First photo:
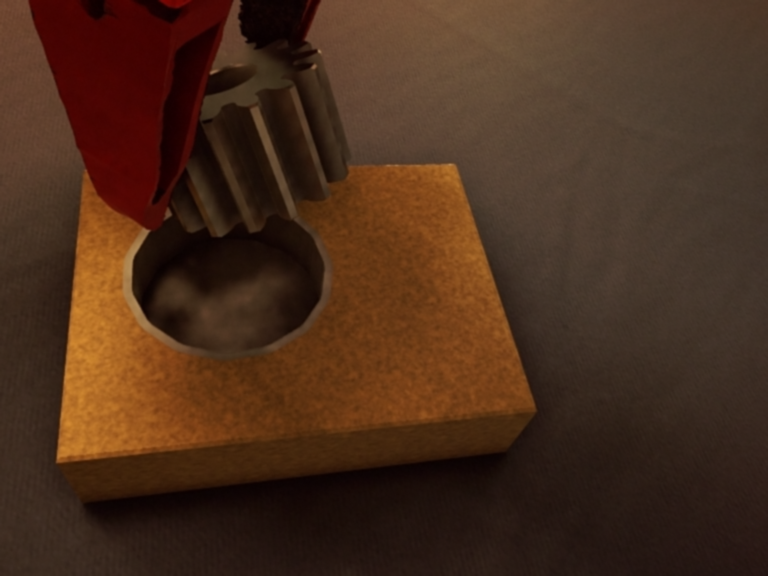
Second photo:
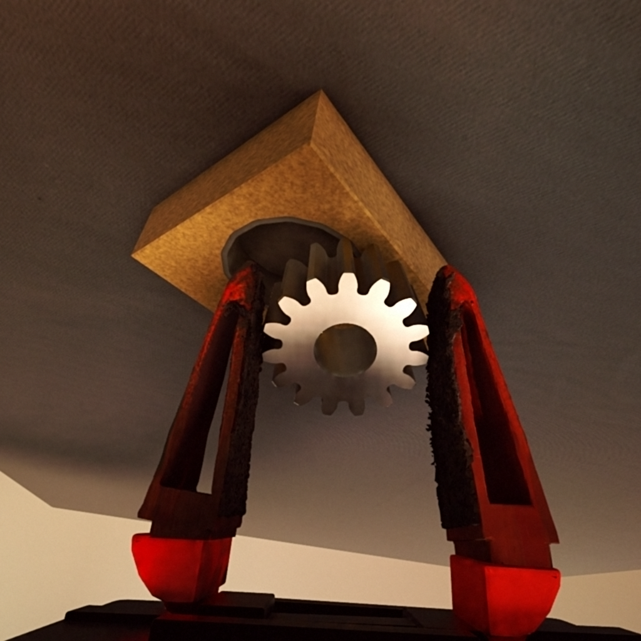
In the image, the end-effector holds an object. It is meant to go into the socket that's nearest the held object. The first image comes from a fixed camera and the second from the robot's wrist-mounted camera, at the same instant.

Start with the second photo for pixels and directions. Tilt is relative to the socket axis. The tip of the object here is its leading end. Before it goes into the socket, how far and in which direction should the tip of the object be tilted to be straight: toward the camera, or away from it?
27° toward the camera

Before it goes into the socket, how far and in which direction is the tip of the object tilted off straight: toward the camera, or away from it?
27° away from the camera

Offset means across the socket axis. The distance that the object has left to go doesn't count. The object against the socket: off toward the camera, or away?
toward the camera

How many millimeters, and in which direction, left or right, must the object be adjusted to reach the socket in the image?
16.2 mm, left

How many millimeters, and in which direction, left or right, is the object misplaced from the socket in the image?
16.2 mm, right

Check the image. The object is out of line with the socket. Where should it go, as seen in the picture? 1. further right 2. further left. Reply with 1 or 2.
2

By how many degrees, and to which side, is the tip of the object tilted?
2° to the left

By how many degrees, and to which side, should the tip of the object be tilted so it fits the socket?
2° to the right

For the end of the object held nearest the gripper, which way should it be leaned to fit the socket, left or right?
left
